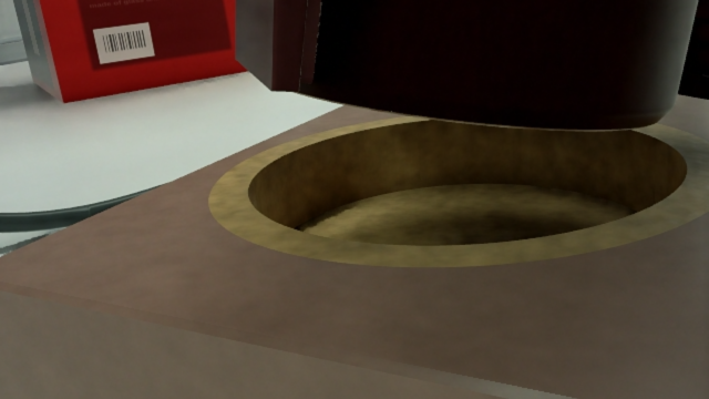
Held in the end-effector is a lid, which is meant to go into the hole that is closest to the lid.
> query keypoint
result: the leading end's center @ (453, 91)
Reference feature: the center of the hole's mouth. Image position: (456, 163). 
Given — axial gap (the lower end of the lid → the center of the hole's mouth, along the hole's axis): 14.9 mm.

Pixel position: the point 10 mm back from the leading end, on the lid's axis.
(460, 40)

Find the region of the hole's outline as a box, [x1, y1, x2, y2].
[249, 116, 685, 245]

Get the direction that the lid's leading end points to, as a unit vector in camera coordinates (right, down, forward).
[-0.09, 0.96, 0.28]

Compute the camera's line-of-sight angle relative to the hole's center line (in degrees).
73.7

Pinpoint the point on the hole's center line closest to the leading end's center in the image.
(452, 91)

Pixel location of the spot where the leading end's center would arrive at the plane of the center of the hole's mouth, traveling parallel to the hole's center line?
(457, 164)

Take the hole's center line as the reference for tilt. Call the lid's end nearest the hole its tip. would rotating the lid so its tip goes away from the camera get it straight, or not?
yes

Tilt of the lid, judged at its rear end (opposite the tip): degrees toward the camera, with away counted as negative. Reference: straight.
-3.7°

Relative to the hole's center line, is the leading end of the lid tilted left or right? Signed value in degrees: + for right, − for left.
-10.7

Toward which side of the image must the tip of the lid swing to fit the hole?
Right

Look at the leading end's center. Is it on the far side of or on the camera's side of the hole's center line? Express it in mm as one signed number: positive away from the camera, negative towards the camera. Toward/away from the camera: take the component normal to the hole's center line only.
0
